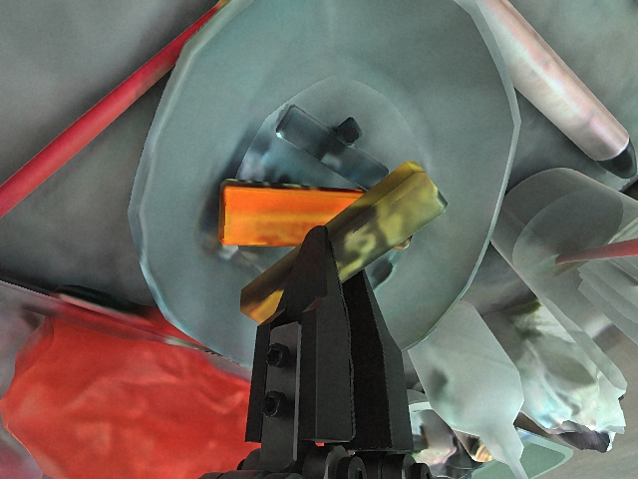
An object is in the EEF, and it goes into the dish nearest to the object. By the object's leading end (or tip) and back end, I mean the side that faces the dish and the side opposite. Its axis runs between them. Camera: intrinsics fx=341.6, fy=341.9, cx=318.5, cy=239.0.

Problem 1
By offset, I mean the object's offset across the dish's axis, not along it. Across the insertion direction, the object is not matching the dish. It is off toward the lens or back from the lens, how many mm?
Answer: Toward the lens, 5.4 mm.

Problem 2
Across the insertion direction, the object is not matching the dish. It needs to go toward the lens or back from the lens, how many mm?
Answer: Back from the lens, 5.4 mm.

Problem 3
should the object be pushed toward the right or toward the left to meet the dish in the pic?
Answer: toward the right
